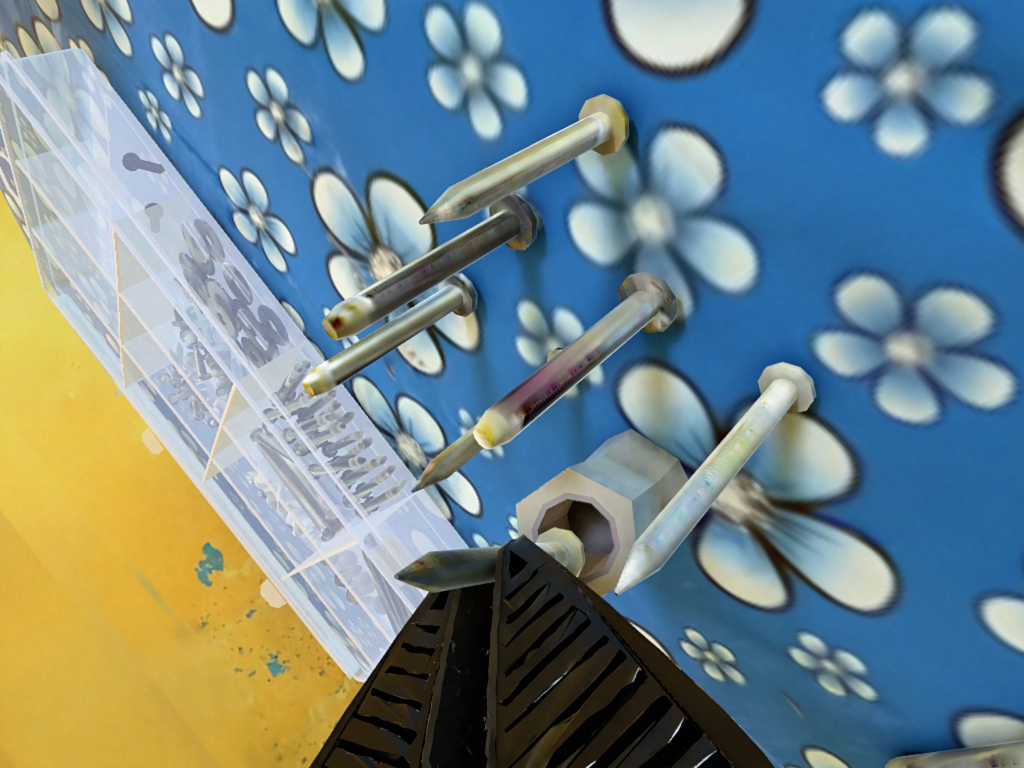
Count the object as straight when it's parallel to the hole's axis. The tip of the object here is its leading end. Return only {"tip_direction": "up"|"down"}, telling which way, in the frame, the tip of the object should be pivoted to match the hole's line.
{"tip_direction": "up"}
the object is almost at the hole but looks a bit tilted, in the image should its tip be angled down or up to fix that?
its tip should be angled up.
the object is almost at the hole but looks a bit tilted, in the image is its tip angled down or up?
its tip is angled down.
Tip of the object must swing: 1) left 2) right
1
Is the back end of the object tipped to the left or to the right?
left
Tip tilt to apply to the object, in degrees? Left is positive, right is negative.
+5°
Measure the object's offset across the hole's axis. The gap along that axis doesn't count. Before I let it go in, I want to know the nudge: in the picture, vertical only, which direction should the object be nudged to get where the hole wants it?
Up
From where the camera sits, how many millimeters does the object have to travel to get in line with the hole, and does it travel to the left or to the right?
1.7 mm, to the right
